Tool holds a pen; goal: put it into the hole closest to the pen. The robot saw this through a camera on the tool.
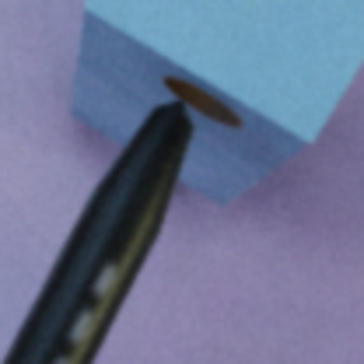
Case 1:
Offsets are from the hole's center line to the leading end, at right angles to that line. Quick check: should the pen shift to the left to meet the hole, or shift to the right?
It should shift to the right.
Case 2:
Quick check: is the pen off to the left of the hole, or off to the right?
It's off to the left.
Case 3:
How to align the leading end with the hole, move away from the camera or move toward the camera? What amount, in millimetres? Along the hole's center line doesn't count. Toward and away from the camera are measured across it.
Unclear from this view: somewhere between 4.0 mm toward and 6.0 mm away. A closer look or another angle would help.
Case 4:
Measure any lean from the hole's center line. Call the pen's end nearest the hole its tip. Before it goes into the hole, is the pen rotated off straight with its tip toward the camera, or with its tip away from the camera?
It's rotated with its tip away from the camera.
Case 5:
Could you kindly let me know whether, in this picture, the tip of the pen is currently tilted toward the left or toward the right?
The tip is tilted toward the left.
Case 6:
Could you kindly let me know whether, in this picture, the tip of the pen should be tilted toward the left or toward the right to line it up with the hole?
The tip should be tilted toward the right.
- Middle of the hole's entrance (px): (202, 102)
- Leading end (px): (183, 99)
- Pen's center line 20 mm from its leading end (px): (114, 233)
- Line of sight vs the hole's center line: 78°
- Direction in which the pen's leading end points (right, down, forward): [0.46, -0.88, 0.09]
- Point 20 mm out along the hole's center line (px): (122, 230)
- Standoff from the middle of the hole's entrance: 1.4 mm
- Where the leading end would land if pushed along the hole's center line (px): (188, 90)
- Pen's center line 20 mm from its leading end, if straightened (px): (102, 228)
